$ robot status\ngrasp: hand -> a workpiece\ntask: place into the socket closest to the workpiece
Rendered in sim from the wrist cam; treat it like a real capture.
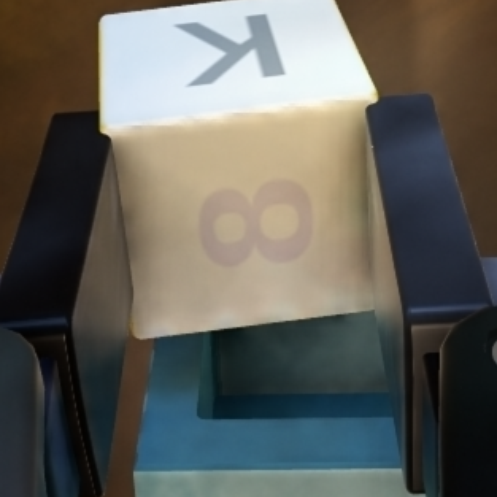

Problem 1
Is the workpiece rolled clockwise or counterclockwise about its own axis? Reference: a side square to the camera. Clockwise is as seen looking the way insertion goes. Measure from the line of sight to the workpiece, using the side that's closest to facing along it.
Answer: counterclockwise
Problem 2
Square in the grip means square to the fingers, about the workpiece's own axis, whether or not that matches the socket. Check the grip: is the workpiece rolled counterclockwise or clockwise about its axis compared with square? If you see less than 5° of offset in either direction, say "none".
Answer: counterclockwise
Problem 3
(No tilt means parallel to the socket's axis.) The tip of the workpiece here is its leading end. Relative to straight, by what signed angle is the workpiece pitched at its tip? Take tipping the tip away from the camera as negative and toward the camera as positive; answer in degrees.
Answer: -8°
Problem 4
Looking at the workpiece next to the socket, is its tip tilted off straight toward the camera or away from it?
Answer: Its tip is tilted off away from the camera.
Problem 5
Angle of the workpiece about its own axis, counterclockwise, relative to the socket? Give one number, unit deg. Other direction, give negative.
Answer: 7
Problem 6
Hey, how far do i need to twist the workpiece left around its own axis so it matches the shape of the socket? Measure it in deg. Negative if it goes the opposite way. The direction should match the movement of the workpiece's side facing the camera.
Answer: 7
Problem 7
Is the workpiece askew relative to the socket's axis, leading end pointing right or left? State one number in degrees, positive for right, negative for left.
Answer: 2
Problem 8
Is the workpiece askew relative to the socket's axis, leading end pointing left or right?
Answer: right
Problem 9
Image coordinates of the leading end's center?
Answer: [244, 255]
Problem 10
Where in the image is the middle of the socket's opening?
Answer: [318, 348]
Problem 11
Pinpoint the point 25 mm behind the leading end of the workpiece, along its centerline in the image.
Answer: [228, 82]
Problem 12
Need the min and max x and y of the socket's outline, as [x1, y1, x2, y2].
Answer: [196, 287, 454, 419]
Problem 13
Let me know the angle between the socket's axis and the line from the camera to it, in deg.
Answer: 57°
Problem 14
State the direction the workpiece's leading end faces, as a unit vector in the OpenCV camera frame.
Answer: [0.09, 0.86, 0.49]
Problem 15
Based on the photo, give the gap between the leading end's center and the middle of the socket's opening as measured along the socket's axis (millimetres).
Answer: 13.7 mm
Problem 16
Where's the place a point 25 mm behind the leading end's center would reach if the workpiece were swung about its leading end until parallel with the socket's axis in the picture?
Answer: [235, 69]
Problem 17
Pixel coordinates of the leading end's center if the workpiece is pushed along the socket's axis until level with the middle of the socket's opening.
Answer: [248, 347]
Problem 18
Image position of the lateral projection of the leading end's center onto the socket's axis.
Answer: [316, 255]
